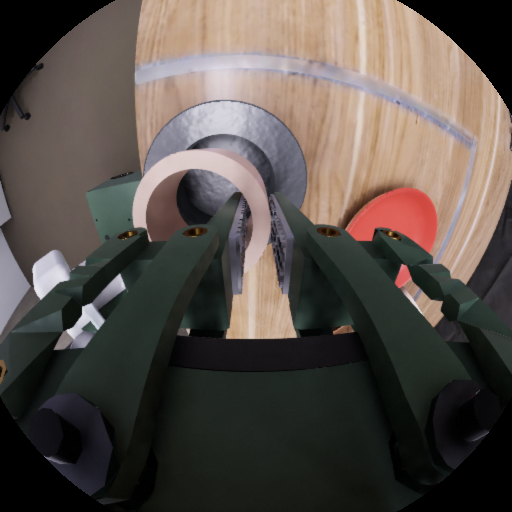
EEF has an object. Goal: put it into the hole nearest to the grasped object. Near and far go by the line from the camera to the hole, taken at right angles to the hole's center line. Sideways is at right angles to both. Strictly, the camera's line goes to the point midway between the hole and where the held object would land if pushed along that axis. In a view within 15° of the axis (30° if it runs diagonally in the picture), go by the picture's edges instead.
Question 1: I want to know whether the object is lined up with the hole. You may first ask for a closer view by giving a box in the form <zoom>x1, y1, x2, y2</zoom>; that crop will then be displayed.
<zoom>100, 110, 300, 310</zoom>
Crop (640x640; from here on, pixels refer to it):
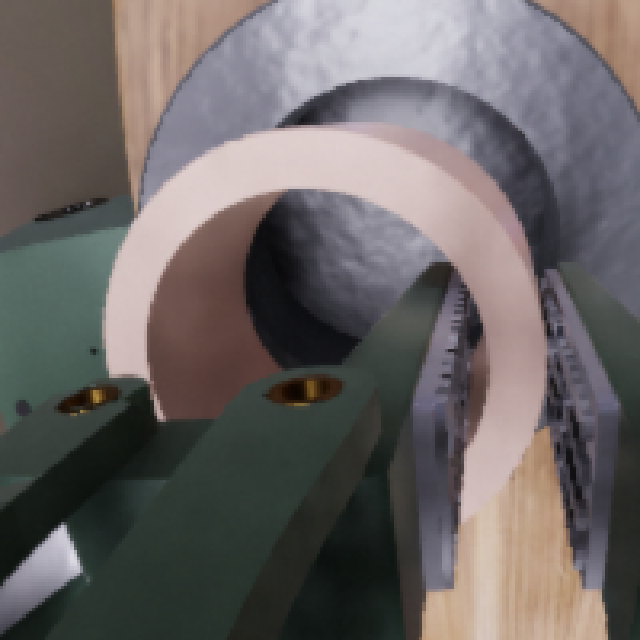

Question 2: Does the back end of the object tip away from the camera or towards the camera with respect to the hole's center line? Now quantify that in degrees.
Towards, 3°

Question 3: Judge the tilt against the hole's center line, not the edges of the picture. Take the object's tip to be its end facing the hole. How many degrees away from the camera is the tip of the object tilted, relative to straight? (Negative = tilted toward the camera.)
3°

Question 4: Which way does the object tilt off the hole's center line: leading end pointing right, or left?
Right

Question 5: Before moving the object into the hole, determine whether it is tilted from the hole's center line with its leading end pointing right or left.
Right

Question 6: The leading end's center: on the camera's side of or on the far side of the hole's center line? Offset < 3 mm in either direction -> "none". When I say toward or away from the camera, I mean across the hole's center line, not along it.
Far side

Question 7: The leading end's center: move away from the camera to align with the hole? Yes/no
No
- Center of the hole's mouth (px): [392, 244]
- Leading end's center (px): [364, 290]
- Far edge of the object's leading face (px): [322, 429]
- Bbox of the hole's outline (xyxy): [230, 76, 559, 390]
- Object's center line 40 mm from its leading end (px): [321, 350]
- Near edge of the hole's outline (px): [450, 85]
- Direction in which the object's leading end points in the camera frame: [0.00, -0.51, 0.86]
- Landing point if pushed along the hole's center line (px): [368, 277]
